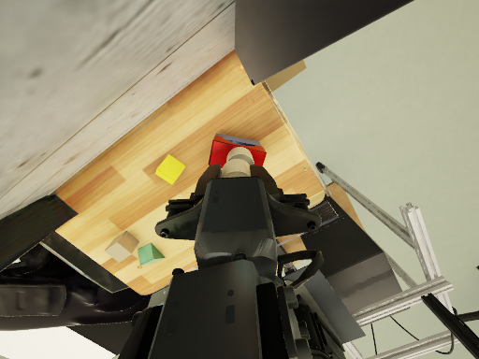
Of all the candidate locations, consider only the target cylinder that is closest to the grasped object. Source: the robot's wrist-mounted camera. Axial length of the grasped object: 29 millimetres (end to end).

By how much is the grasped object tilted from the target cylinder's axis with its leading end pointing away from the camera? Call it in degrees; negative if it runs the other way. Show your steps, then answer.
If it were straight, the grasped object would be seen about 21° from end-on
It's seen about 24° from end-on
Its back end leans 24 - 21 = 3° further from the camera, so its leading end points nearer to the camera
Final answer: -3
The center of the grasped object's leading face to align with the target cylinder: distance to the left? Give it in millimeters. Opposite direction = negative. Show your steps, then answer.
Leading end at (236,172), target cylinder at (240,168)
Gap along the axis ≈ 6.8 mm
Pushed straight on, it lands at (236,170)
Its miss has a component of 3.9 px to the left
Scale that way ≈ 1.03 px/mm
Offset = 3.9 / 1.03 = 3.8 mm
Final answer: -3.8
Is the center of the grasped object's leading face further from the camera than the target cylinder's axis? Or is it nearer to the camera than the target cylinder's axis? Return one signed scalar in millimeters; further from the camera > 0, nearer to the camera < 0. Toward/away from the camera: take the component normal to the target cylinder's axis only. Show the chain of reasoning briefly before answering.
Leading end at (236,172), target cylinder at (240,168)
Gap along the axis ≈ 6.8 mm
Pushed straight on, it lands at (236,170)
Its miss has a component of 1.7 px further from the camera
Scale that way ≈ 0.97 px/mm
Offset = 1.7 / 0.97 = 1.8 mm
Final answer: 1.8
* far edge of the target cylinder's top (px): (241,181)
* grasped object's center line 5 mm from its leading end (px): (236,174)
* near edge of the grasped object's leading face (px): (235,158)
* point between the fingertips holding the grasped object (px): (237,175)
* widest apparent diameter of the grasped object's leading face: 30 px
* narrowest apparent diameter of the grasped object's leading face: 28 px
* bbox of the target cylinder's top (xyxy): [225, 154, 255, 181]
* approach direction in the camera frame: [-0.03, -0.40, 0.92]
